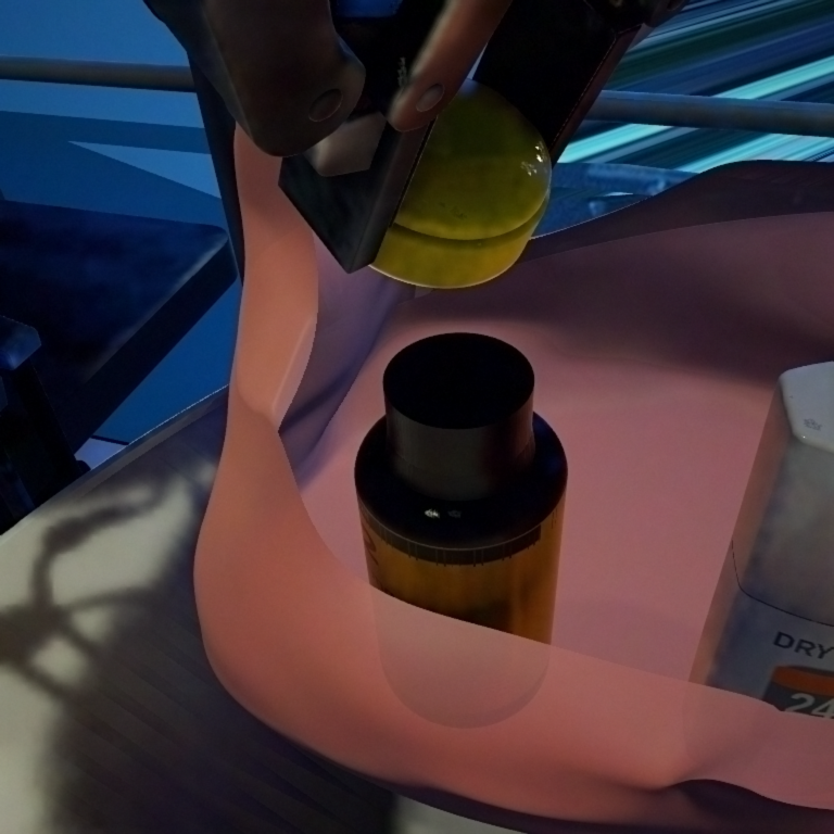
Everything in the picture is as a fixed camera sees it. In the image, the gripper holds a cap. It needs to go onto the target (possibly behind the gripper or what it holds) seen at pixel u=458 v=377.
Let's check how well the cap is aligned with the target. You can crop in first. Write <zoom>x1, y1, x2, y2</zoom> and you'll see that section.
<zoom>210, 60, 650, 500</zoom>
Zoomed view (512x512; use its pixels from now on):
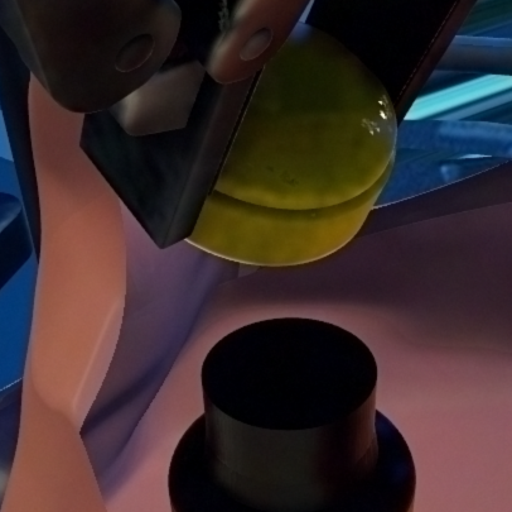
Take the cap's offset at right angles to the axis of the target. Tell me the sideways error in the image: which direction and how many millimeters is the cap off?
Left, 5.1 mm
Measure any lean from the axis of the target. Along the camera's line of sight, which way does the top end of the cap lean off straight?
Toward the camera
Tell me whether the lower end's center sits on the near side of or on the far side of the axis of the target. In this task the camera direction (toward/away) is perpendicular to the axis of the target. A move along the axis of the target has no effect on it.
Far side
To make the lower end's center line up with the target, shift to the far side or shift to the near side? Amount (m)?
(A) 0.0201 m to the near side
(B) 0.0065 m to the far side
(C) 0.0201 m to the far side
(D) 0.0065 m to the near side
D
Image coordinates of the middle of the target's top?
(288, 370)
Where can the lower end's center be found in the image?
(251, 166)
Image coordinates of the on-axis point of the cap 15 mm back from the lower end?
(274, 94)
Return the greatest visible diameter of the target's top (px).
176 px
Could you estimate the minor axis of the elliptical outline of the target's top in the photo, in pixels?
112 px
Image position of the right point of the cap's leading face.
(370, 184)
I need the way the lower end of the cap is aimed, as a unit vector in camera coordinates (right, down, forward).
[-0.21, 0.50, 0.84]
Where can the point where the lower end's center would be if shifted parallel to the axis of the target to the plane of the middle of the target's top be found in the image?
(260, 348)
